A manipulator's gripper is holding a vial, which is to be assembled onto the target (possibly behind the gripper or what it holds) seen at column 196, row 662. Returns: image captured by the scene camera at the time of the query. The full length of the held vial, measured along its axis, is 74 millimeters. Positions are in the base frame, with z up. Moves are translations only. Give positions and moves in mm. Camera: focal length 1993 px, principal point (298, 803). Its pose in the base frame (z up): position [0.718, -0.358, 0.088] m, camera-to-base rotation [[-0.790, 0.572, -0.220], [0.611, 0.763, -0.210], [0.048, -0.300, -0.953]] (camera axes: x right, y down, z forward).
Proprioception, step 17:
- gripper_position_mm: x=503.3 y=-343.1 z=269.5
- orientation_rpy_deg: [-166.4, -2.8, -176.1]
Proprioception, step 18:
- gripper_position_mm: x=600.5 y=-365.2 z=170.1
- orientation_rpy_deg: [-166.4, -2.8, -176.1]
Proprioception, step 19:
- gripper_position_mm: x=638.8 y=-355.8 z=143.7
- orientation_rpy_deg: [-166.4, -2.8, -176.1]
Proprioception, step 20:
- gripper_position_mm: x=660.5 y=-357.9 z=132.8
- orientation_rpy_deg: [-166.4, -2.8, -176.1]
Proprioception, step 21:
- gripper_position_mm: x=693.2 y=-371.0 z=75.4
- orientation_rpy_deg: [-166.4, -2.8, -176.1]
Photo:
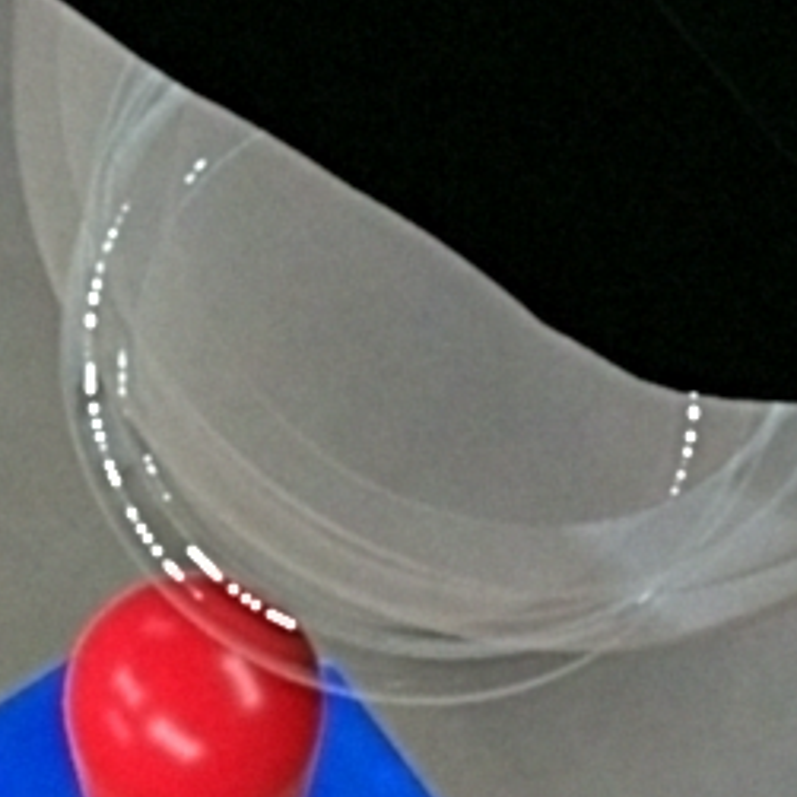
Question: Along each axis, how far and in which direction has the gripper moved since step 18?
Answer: x=92.7 y=-5.8 z=-94.7
